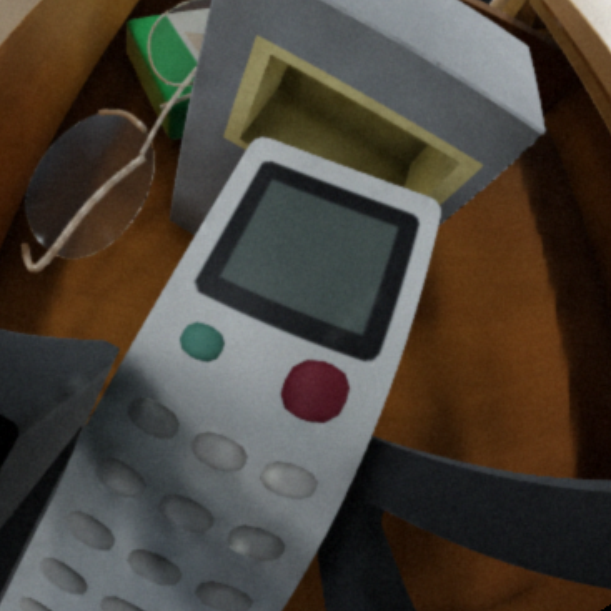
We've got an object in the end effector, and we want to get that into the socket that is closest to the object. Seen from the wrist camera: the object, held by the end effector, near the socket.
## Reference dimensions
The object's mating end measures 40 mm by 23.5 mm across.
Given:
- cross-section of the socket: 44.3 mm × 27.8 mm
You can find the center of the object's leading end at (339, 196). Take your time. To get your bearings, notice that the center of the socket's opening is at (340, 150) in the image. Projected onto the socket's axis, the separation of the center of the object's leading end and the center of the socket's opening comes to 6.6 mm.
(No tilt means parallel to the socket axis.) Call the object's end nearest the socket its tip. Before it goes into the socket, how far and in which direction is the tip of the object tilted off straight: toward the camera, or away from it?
8° toward the camera
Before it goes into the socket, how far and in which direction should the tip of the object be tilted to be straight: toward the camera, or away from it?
8° away from the camera
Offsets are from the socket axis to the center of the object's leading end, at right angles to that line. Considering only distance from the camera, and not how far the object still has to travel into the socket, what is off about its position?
It is too far from the camera
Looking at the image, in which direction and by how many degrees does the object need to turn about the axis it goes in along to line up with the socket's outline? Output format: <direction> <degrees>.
clockwise 13
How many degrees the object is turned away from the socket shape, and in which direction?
13° counterclockwise
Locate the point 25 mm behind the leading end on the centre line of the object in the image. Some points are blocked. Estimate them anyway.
(296, 299)
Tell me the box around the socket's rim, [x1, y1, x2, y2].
[239, 54, 461, 225]
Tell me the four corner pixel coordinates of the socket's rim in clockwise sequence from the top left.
(271, 54), (461, 163), (394, 225), (239, 138)
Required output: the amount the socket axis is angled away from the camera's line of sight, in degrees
45°
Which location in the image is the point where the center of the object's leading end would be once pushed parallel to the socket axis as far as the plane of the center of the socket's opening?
(348, 176)
